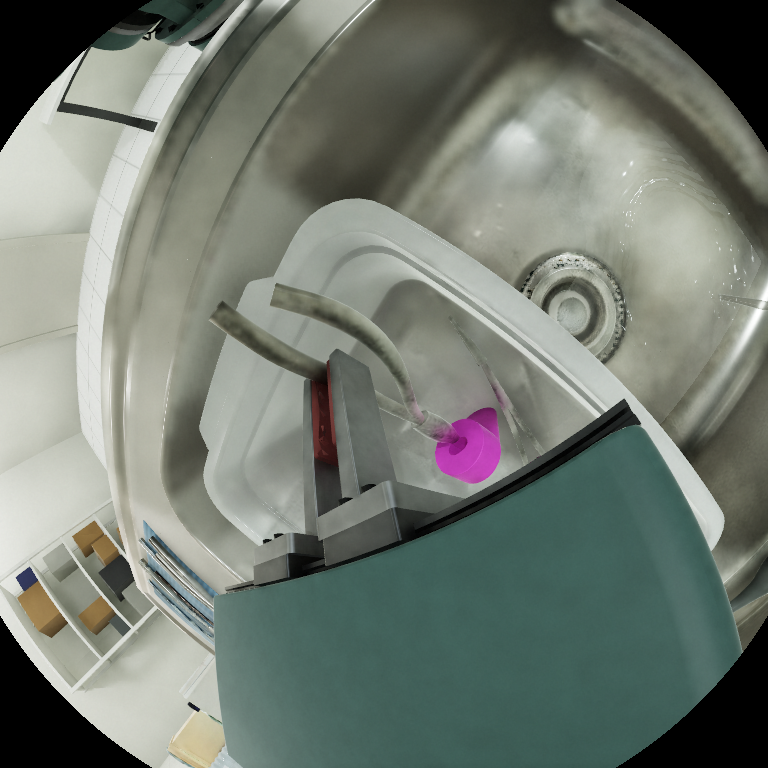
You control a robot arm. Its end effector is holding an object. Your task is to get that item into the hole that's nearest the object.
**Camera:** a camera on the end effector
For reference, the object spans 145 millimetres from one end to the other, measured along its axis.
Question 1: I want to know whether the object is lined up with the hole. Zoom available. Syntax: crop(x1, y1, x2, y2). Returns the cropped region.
crop(380, 380, 490, 490)
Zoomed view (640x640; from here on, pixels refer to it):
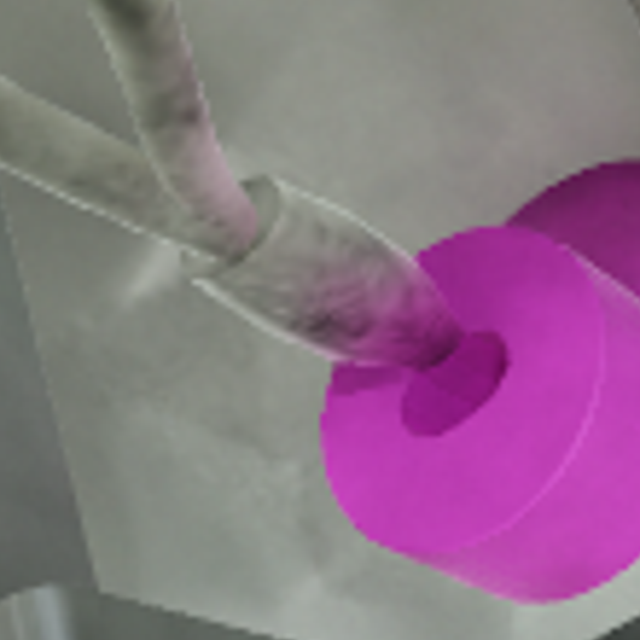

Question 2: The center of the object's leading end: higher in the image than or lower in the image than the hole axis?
Higher

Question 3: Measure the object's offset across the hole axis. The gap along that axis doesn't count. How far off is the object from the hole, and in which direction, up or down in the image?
2.6 mm up

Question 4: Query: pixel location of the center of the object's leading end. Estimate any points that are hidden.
(435, 344)

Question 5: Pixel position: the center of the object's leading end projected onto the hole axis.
(447, 380)

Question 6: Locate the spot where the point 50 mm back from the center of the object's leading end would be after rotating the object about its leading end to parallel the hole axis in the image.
(85, 136)

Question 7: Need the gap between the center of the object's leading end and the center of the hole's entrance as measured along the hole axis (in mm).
1.1 mm

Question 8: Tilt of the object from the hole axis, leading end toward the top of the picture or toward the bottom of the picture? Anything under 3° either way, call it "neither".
neither

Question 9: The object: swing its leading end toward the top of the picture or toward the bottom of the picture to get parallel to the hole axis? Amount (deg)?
Down, 1°

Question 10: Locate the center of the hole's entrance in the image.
(453, 384)

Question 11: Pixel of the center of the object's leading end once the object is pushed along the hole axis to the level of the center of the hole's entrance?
(442, 348)

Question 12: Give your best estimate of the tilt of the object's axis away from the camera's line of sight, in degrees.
38°

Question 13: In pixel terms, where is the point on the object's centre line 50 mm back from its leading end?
(115, 163)

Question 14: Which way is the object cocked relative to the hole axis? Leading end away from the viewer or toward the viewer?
Away

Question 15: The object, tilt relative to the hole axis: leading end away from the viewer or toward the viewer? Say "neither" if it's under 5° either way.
Away

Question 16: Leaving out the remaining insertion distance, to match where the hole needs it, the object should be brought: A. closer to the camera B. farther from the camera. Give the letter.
A

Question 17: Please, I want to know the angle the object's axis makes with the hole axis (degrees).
6°
